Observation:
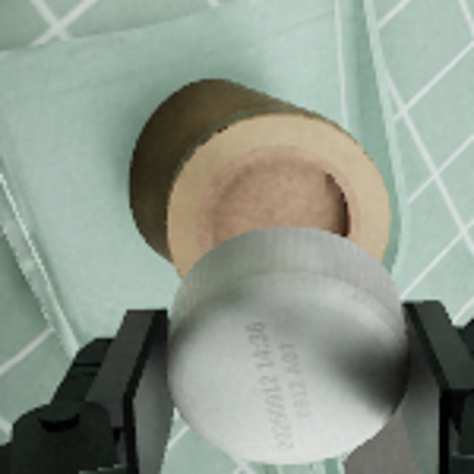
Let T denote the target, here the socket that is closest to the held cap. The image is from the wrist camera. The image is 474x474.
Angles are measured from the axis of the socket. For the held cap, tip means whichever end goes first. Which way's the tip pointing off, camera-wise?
Toward the camera.
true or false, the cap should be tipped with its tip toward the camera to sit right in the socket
false
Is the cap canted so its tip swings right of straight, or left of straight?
Right
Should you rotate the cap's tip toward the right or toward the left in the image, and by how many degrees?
Toward the left, 7°
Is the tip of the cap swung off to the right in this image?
Yes.
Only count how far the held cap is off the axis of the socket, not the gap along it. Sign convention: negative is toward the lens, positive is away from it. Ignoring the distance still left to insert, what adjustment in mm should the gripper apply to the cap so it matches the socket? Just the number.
15.3
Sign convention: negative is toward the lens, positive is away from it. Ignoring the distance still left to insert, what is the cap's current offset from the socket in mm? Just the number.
-15.3
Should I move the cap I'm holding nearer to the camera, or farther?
I should move it farther.
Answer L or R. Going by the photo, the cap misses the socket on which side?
L
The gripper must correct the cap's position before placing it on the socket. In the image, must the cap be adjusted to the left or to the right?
To the right
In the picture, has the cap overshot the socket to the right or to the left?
It has overshot to the left.
